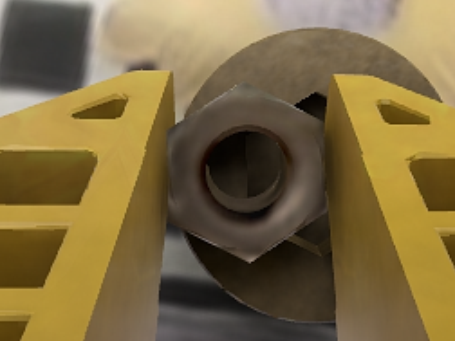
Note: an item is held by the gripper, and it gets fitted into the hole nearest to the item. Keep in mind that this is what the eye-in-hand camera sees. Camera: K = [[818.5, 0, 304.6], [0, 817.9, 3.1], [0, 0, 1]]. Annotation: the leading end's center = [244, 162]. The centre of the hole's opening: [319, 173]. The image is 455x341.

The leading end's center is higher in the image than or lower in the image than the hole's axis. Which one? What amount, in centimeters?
higher, 0.2 cm
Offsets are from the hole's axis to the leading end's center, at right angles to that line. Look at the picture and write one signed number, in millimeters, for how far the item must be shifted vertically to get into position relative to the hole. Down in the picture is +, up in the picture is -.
+2 mm
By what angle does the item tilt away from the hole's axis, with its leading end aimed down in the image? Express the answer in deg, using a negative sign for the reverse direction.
0
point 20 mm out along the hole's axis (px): [339, 193]
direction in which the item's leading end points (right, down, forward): [-0.10, 0.10, 0.99]
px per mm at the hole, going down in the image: 7.5
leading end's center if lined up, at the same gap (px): [321, 175]
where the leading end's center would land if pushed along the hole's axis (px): [244, 160]
